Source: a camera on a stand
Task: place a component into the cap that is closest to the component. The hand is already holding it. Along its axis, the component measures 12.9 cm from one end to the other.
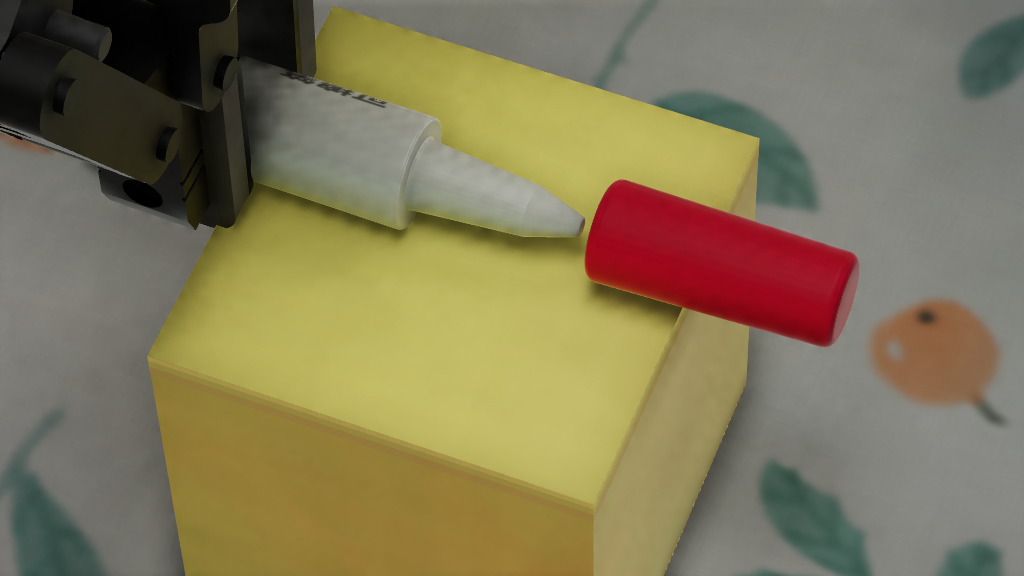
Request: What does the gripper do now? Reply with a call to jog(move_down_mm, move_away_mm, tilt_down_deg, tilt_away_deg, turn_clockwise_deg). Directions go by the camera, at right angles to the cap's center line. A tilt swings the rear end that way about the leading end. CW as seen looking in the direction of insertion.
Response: jog(-0.7, -1.5, 1, 0, 0)
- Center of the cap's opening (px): (600, 228)
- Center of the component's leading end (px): (582, 227)
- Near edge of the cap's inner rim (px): (591, 225)
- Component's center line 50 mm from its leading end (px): (271, 125)
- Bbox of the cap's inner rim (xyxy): [584, 184, 616, 271]
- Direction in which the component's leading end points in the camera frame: [0.92, 0.31, -0.23]
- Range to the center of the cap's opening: 60.4 cm
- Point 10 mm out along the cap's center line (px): (537, 208)
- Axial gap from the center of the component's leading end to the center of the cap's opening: 3.0 mm
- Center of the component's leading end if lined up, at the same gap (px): (581, 222)
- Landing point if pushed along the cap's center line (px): (601, 233)
